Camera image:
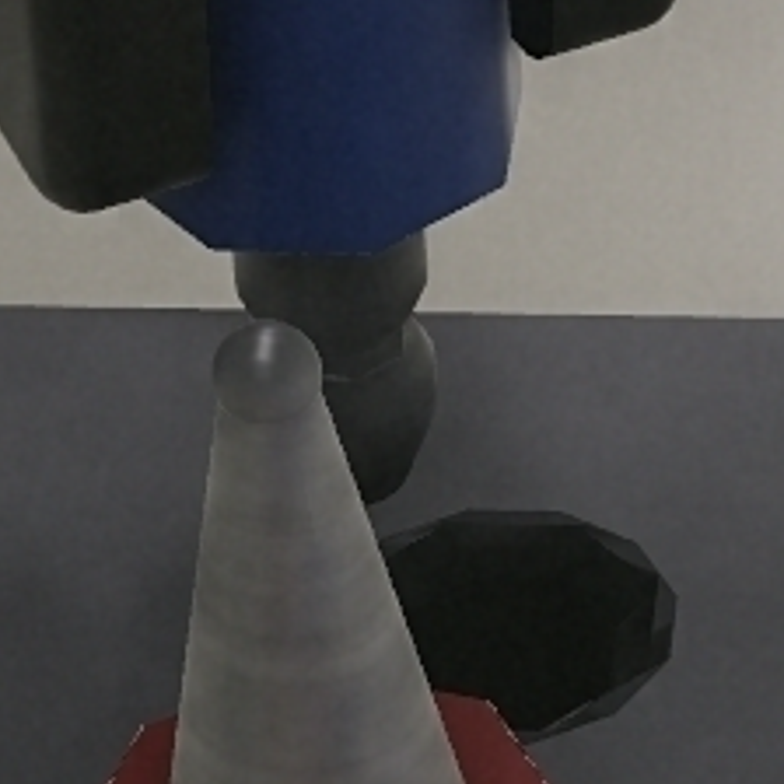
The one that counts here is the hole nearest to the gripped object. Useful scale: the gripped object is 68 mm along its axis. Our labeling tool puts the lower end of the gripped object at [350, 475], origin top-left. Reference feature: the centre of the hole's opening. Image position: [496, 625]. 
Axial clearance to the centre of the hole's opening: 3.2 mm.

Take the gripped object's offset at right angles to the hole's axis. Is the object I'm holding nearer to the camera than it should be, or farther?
It's farther than it should be.

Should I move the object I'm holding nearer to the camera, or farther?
I should move it nearer.

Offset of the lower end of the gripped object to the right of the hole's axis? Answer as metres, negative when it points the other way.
-0.0056

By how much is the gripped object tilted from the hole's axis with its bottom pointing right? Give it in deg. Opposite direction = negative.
-1

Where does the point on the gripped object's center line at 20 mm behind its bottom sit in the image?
[315, 96]

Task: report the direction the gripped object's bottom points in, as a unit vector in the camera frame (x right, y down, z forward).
[0.00, 0.73, 0.68]

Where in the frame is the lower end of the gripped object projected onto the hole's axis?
[491, 567]

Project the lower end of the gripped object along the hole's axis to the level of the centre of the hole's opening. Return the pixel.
[356, 532]
